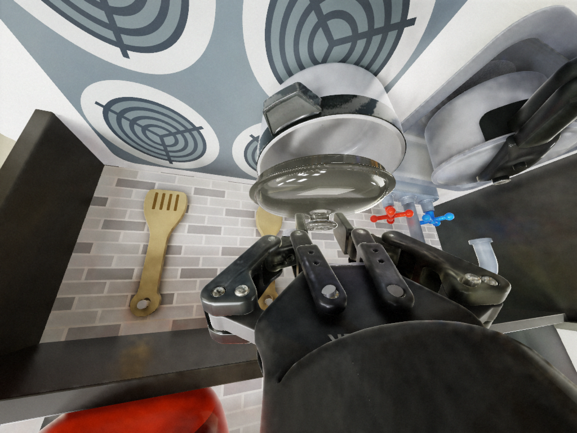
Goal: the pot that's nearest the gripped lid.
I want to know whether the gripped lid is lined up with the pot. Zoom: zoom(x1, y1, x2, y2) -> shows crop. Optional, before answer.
zoom(190, 60, 450, 320)
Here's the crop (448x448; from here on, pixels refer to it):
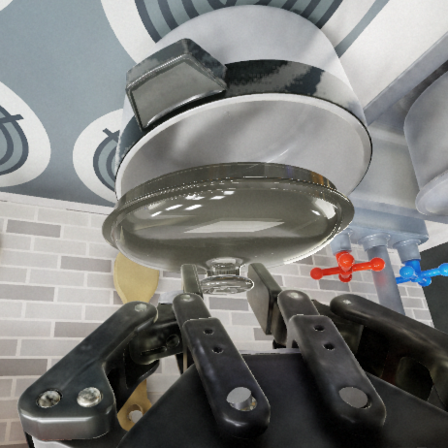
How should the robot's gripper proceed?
Tilt the gripped lid's back end 7.3° nearer to the camera, pivoting on its leading end. Shift the gripped lid 9.1 mm to the right and 4.6 mm nearer to the camera. Then guide it straight in.
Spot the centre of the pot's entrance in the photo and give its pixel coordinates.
(235, 194)
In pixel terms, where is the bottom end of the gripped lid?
(219, 217)
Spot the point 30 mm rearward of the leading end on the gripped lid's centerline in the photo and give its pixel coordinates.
(223, 273)
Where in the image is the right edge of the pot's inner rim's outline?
(358, 177)
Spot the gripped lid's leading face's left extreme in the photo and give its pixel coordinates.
(119, 227)
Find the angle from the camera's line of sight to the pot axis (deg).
58.3°
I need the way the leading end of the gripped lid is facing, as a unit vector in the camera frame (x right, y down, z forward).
[-0.02, -0.98, 0.21]
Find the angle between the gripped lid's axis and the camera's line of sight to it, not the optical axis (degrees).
69.1°
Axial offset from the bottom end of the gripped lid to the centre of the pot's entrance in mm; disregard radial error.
10.0 mm
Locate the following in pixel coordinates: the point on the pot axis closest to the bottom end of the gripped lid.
(236, 211)
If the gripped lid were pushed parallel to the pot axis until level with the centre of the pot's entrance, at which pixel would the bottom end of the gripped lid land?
(218, 201)
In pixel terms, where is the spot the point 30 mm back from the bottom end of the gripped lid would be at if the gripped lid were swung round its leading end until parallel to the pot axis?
(224, 271)
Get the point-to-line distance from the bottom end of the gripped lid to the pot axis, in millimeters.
10.1 mm
